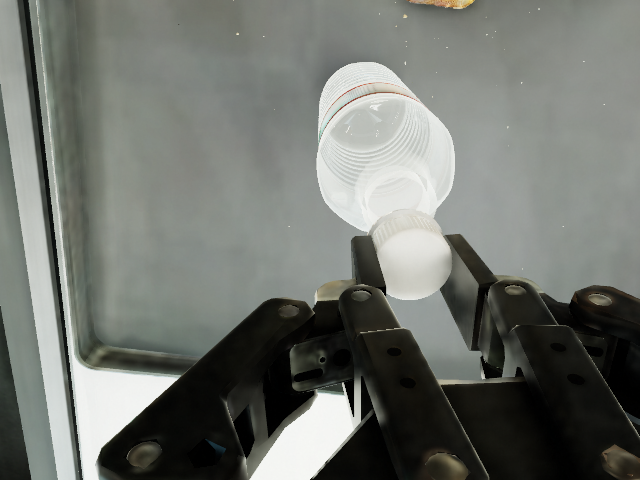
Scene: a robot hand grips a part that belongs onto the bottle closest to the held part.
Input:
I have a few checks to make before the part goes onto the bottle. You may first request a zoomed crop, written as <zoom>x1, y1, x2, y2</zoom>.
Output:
<zoom>310, 150, 490, 330</zoom>
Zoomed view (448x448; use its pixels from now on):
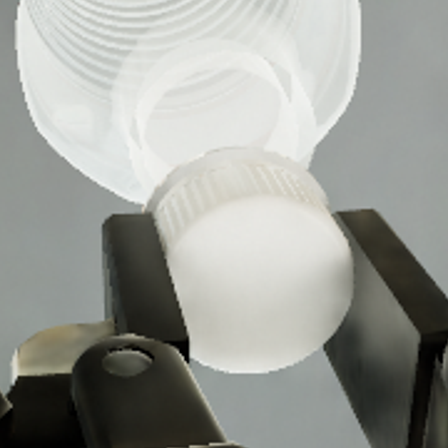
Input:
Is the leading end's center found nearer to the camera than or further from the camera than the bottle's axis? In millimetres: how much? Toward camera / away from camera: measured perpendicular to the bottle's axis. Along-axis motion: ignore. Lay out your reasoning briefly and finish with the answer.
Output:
Leading end at [232, 237], bottle at [219, 141]
Gap along the axis ≈ 9.3 mm
Pushed straight on, it lands at [224, 208]
Its miss has a component of 65.3 px further from the camera
Scale that way ≈ 6.35 px/mm
Offset = 65.3 / 6.35 = 10.3 mm
Answer: Further, 10.3 mm
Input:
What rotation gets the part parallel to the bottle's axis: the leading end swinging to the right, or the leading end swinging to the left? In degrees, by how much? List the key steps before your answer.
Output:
Leading end at [232, 237]
10 mm back along its center line: [247, 268]
If it were straight, that would be at [243, 271]
The difference has a component of 5.0 px to the right
At about 7.75 px/mm, that's 5.0 / 7.75 = 0.6 mm
Its rear end leans asin(0.6 / 10) = 3° that way, so its leading end points to the left
Answer: Right, 3 degrees
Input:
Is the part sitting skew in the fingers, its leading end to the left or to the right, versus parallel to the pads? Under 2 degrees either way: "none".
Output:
none
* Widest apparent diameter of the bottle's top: 159 px
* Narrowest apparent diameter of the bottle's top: 143 px
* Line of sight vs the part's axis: 27 degrees
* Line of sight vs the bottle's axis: 23 degrees
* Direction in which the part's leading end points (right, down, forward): [-0.04, -0.40, 0.91]
